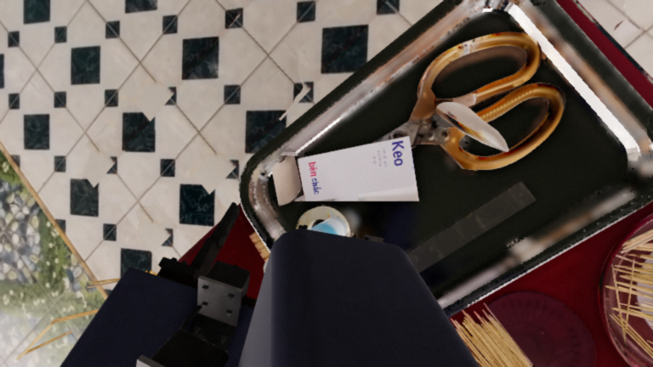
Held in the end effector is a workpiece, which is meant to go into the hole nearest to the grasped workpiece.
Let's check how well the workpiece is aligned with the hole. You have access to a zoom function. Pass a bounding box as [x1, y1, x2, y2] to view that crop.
[260, 160, 380, 280]
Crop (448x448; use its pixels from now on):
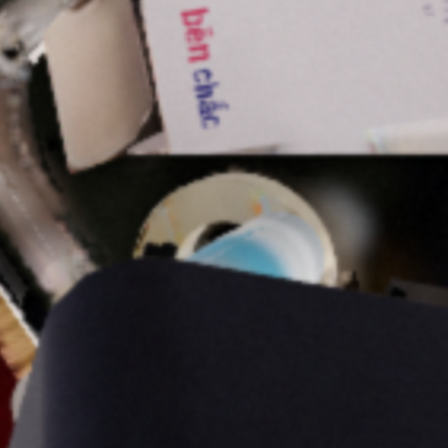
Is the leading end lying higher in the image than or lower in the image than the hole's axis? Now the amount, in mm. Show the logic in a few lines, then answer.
Leading end at (282, 254), hole at (227, 277)
Gap along the axis ≈ 9.5 mm
Pushed straight in, it lands at (290, 247)
Its miss has a component of 32.5 px toward the top of the picture
Scale that way ≈ 4.13 px/mm
Offset = 32.5 / 4.13 = 7.9 mm
=> 7.9 mm higher
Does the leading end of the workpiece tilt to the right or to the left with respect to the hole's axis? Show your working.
Leading end at (282, 254)
10 mm back along its center line: (262, 268)
If it were straight, that would be at (273, 261)
The difference has a component of 11.1 px to the left
At about 4.42 px/mm, that's 11.1 / 4.42 = 2.5 mm
Its back end leans asin(2.5 / 10) = 14° that way, so its leading end points to the right
=> Right
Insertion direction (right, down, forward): [0.23, -0.02, 0.97]
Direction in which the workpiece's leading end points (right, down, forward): [0.46, -0.18, 0.87]
